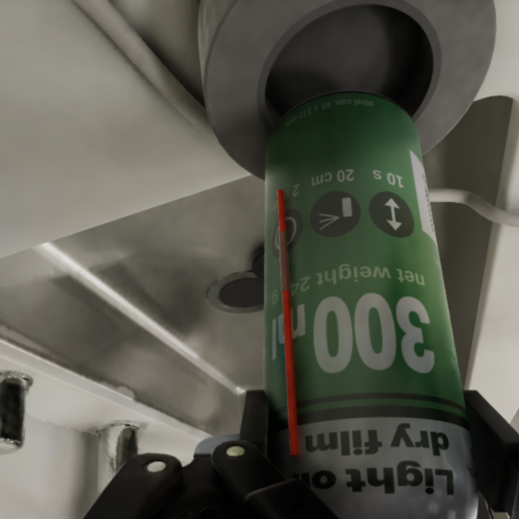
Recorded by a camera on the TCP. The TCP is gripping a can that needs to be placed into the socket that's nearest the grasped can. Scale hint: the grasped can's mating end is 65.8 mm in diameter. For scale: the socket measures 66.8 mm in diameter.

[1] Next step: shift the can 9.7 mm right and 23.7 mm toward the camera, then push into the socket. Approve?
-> Not yet. Swing the can's rear end 8° right, pivoting on its leading end. Then make that move, and slide it straight in.
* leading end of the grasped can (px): (340, 151)
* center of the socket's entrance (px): (348, 92)
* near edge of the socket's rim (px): (328, 12)
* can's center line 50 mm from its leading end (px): (348, 246)
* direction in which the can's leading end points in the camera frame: [-0.01, -0.90, 0.43]
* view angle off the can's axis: 45°
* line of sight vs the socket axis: 41°
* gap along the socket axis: 5.2 mm
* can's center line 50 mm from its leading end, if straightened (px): (365, 244)
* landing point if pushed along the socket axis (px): (338, 142)
